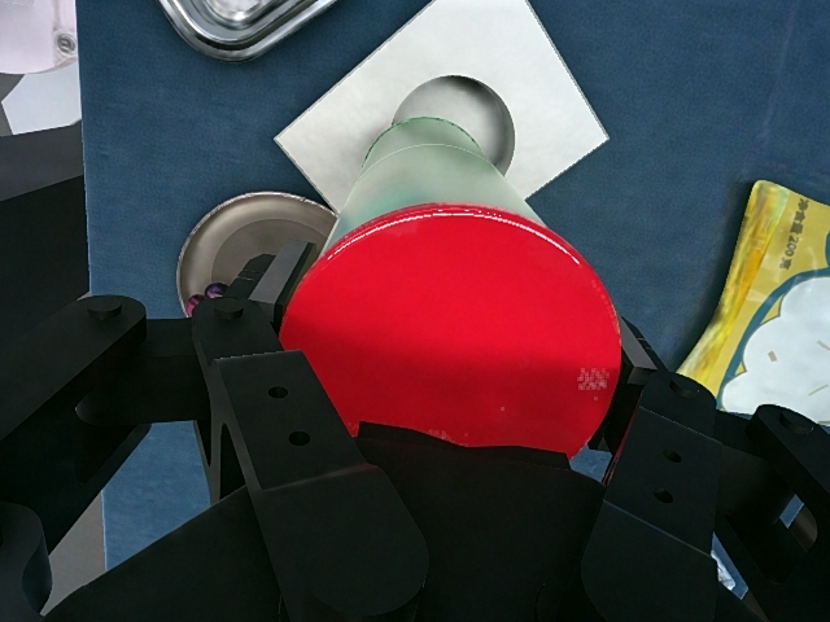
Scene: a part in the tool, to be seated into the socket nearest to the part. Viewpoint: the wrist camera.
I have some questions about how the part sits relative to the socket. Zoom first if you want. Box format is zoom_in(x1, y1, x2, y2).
zoom_in(150, 0, 610, 460)
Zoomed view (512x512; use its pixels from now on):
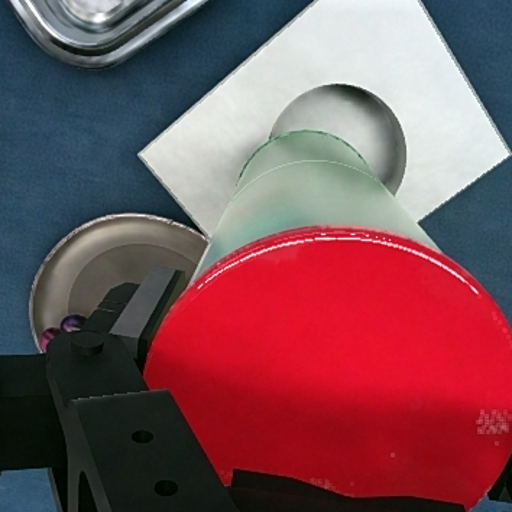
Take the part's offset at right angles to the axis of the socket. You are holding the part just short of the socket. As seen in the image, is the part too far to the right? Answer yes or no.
No
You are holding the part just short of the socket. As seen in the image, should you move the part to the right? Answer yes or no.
Yes
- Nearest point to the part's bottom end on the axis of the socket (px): [338, 164]
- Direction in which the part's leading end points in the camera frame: [-0.01, -0.41, 0.91]
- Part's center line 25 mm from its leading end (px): [307, 215]
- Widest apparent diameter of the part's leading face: 144 px
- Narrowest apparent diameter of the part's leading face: 141 px
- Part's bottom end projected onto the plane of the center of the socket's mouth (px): [304, 198]
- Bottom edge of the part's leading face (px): [305, 272]
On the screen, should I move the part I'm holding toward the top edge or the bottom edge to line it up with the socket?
top
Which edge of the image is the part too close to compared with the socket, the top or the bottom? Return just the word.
bottom
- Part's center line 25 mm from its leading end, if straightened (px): [307, 215]
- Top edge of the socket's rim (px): [338, 83]
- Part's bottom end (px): [305, 204]
